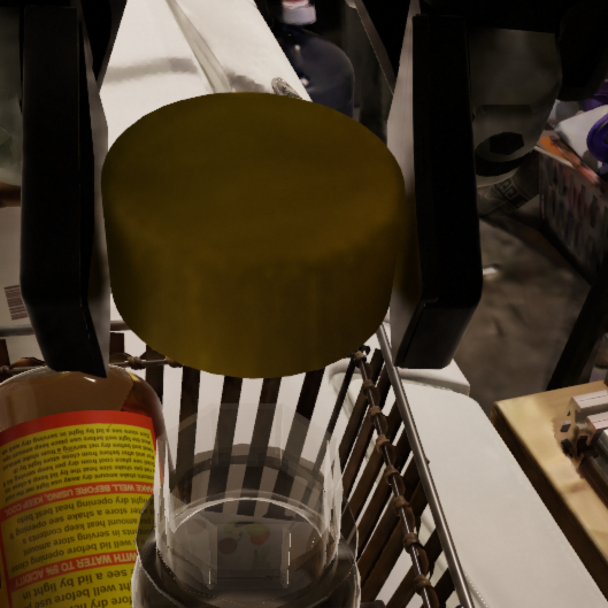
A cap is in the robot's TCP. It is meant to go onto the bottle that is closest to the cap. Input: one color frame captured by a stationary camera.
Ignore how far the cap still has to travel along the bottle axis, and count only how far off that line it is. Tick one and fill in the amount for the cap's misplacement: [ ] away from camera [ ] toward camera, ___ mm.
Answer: Toward camera, 1.6 mm
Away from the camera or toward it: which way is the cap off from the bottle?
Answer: toward
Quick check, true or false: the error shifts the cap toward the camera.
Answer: True
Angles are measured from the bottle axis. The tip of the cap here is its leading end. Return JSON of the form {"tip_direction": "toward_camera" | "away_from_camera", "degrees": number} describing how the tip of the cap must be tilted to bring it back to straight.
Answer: {"tip_direction": "toward_camera", "degrees": 5.9}
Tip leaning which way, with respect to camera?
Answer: Away from the camera.
